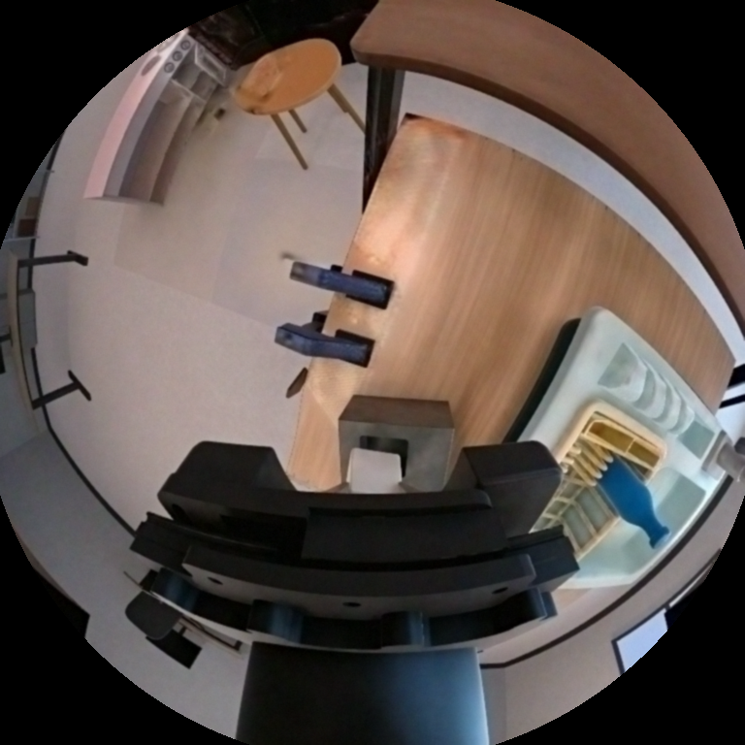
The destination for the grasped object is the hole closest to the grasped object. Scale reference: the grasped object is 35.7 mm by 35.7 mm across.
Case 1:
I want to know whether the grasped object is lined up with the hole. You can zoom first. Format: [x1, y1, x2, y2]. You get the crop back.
[310, 420, 420, 530]
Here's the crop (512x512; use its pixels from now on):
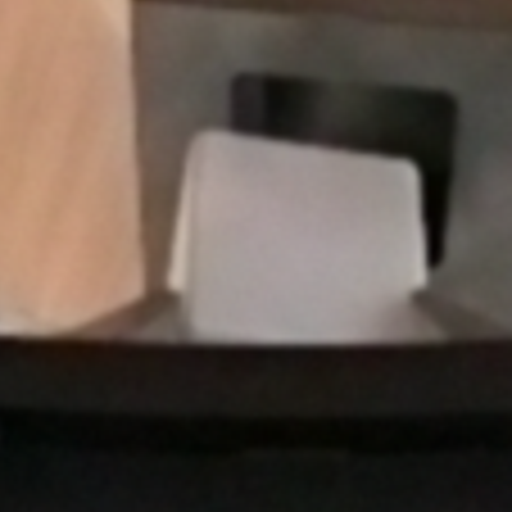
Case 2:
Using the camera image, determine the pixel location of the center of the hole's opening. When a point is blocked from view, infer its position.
[339, 175]
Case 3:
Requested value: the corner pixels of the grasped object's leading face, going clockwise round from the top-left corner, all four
[194, 124], [420, 159], [377, 353], [162, 321]
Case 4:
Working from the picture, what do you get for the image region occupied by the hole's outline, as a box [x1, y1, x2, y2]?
[229, 70, 459, 270]
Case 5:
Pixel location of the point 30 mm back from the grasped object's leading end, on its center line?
[287, 336]
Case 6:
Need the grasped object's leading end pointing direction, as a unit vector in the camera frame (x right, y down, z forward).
[0.00, -0.08, 1.00]
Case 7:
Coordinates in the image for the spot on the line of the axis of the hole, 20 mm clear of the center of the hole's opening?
[322, 247]
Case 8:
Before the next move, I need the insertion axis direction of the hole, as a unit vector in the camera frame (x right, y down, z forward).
[0.17, -0.29, 0.94]
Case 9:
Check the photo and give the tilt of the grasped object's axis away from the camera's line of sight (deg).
26 degrees
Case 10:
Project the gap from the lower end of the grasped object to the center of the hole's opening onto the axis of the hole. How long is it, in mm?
16.4 mm
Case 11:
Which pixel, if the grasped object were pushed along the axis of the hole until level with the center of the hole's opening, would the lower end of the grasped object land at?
[304, 186]
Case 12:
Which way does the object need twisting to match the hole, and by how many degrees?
Counterclockwise, 8°
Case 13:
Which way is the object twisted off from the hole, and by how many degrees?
Clockwise, 8°
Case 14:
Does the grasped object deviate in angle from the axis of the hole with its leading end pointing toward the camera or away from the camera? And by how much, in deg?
away, 14 degrees
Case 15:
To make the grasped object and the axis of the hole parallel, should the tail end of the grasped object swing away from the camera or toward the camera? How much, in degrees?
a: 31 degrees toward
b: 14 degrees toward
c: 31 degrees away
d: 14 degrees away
d
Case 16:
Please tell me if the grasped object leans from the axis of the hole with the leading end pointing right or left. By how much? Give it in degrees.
left, 7 degrees
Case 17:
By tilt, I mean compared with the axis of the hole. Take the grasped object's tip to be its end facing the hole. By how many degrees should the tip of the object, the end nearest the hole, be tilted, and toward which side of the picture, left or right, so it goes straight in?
7° to the right
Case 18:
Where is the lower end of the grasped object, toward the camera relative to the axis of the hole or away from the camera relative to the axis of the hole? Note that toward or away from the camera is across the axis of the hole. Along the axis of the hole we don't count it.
away
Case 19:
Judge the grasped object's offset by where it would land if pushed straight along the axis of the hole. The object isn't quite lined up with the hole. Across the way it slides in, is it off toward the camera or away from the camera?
away
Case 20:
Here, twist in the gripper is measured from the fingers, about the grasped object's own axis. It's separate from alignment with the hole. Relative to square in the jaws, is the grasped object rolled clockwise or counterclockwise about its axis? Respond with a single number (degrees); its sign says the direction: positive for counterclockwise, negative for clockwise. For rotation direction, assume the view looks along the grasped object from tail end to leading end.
-10
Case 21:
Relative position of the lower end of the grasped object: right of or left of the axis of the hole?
left
